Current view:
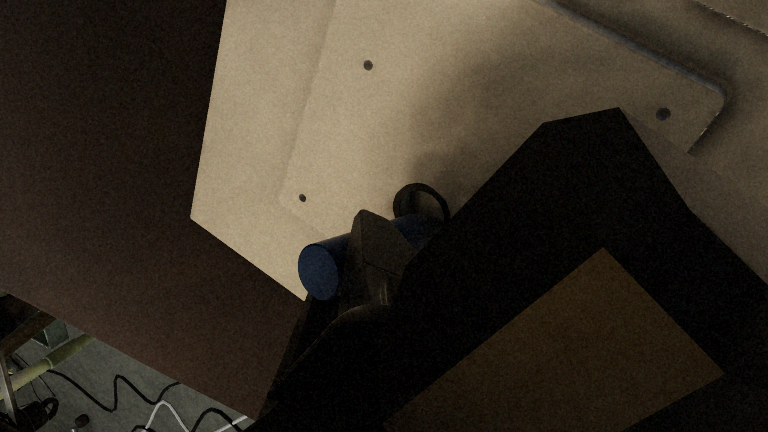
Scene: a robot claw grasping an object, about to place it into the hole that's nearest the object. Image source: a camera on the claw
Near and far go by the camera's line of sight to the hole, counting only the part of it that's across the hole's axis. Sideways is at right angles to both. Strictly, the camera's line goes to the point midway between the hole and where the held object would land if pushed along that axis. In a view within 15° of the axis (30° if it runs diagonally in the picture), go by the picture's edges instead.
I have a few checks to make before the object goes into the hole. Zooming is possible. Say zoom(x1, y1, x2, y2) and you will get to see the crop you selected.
zoom(310, 180, 520, 390)
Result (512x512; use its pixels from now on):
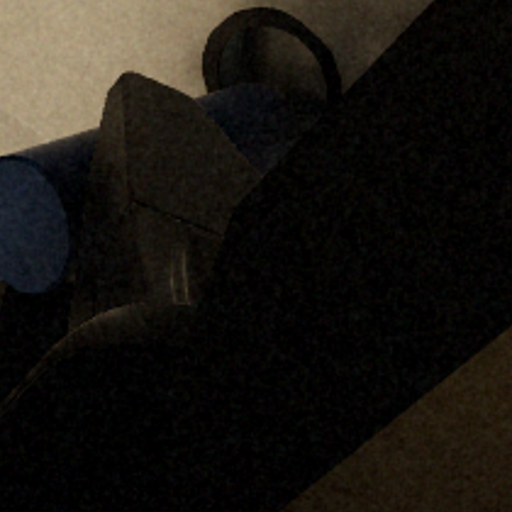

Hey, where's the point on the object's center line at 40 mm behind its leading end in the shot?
(71, 206)

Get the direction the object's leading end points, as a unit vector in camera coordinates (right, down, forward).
[0.59, -0.17, 0.79]

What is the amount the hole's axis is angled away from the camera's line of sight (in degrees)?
35 degrees

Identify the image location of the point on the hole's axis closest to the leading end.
(257, 94)

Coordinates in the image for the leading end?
(256, 138)

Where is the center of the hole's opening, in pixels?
(270, 82)

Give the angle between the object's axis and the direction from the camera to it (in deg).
35 degrees

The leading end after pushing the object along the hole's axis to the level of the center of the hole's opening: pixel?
(270, 125)

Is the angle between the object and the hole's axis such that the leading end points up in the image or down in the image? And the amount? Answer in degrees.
Down, 14 degrees

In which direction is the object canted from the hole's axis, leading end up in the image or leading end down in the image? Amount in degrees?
Down, 14 degrees

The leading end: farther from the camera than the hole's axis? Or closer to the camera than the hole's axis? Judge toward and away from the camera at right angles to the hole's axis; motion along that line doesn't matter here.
Farther
